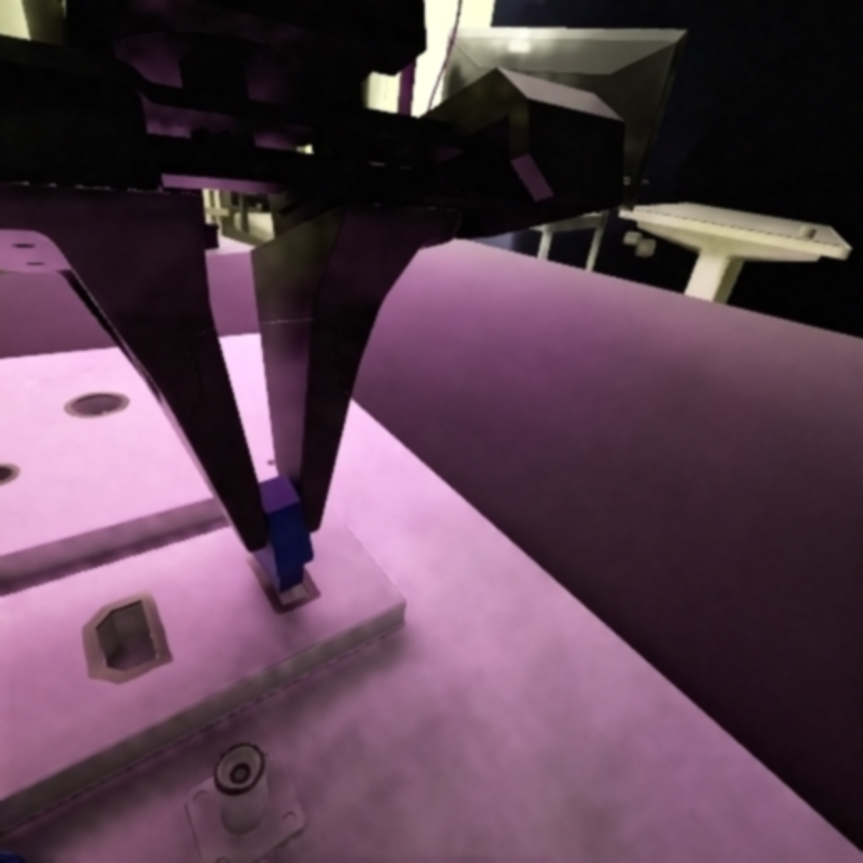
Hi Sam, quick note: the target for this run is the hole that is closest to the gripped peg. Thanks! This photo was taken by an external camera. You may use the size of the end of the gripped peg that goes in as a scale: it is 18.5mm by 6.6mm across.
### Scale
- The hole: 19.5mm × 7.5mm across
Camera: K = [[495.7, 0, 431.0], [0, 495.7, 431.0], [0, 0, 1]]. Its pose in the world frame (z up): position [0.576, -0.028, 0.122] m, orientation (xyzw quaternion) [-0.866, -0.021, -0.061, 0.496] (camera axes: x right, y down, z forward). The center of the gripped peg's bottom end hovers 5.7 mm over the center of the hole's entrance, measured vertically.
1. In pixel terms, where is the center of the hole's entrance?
x=282, y=574
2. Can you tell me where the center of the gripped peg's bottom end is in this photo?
x=273, y=563
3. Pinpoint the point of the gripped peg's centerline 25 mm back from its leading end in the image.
x=275, y=495
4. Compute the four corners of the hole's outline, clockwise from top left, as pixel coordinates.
x=255, y=556, x=281, y=547, x=310, y=594, x=282, y=605
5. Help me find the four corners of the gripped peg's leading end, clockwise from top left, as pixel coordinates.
x=246, y=544, x=269, y=534, x=303, y=582, x=279, y=594
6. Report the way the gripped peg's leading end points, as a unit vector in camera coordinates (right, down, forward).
[-0.20, 0.79, 0.58]
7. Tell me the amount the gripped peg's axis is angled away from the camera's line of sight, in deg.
38°
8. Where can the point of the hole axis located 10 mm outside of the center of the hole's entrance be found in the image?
x=281, y=547
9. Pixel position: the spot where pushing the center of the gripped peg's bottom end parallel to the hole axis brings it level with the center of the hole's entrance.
x=274, y=578
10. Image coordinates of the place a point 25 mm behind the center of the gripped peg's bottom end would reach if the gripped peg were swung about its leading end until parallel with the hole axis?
x=270, y=486
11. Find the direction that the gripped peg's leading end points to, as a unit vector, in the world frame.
[-0.07, 0.11, -0.99]
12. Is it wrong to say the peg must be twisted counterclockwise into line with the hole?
Yes
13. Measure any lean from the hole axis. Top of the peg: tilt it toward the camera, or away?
Away
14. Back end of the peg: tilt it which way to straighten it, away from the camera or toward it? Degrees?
Away from the camera, 7°
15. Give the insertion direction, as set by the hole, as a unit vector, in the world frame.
[0.00, 0.00, -1.00]
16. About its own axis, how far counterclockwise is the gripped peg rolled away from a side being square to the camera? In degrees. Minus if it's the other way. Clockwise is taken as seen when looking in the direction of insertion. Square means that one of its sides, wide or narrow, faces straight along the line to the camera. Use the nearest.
+28
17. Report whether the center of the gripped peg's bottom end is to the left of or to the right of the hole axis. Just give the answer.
left
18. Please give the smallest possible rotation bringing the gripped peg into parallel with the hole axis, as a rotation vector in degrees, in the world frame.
[-6, -4, 0]
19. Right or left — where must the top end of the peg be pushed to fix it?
It must be pushed to the left.
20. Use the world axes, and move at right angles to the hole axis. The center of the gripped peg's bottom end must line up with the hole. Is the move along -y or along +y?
+y
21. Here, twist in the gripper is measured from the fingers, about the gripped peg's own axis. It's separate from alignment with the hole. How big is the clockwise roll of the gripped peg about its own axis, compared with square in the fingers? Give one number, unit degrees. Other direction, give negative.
-7
